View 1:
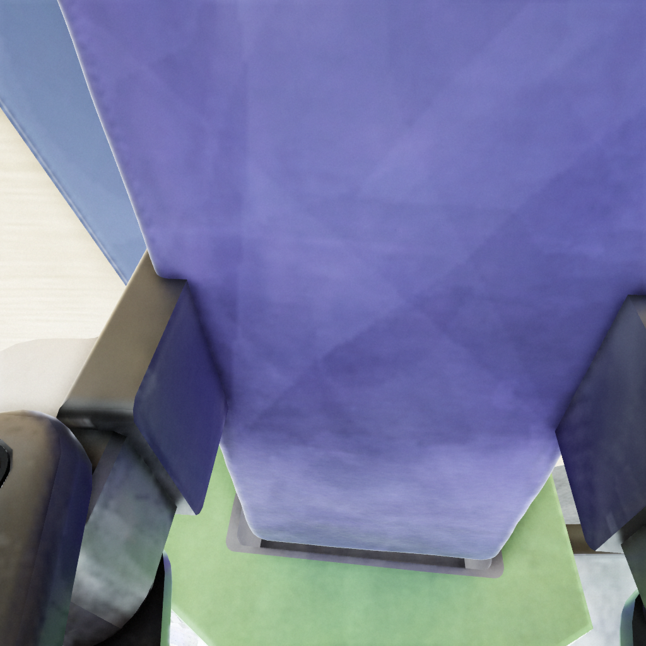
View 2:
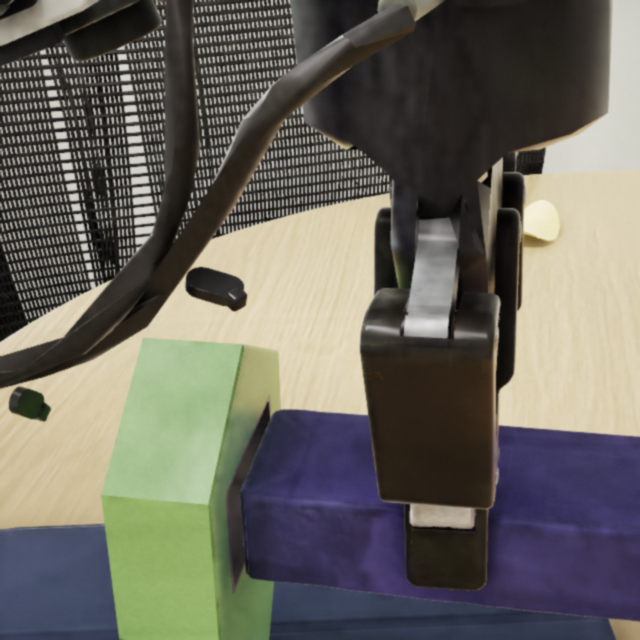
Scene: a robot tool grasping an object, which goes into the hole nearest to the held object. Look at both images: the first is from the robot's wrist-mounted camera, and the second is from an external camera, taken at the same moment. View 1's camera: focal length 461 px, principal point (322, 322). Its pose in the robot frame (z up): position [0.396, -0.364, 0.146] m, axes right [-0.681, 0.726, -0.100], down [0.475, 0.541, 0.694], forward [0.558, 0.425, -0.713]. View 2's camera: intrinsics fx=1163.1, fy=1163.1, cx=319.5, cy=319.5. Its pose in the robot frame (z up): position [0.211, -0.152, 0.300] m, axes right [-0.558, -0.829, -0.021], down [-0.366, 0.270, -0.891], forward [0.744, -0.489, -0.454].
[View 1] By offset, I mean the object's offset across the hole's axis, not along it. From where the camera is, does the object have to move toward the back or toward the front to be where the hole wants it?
back

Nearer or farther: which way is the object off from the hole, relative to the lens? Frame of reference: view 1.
Nearer

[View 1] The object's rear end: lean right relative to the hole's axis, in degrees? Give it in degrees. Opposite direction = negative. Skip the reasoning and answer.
0.6

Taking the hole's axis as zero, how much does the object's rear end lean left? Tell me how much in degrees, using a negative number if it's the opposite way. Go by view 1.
-0.6

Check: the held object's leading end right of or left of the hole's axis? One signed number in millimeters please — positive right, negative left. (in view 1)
2.1

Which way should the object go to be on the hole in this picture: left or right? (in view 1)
left

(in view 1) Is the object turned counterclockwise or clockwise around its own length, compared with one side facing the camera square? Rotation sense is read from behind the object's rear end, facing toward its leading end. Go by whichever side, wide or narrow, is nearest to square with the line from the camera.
counterclockwise
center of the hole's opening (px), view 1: (362, 481)
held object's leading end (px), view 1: (371, 484)
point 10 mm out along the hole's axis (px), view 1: (363, 458)
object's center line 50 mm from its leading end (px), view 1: (384, 323)
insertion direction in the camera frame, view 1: [0.05, 0.72, 0.69]
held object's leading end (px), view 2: (257, 489)
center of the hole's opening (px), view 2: (252, 489)
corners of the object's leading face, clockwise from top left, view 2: (272, 408), (275, 485), (241, 575), (235, 492)
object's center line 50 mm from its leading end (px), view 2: (423, 504)
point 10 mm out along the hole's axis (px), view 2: (284, 491)
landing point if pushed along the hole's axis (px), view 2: (250, 488)
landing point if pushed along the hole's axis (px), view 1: (371, 488)

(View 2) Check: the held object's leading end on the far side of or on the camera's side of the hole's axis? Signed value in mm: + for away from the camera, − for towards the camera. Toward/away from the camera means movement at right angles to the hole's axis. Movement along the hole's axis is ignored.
-2.7
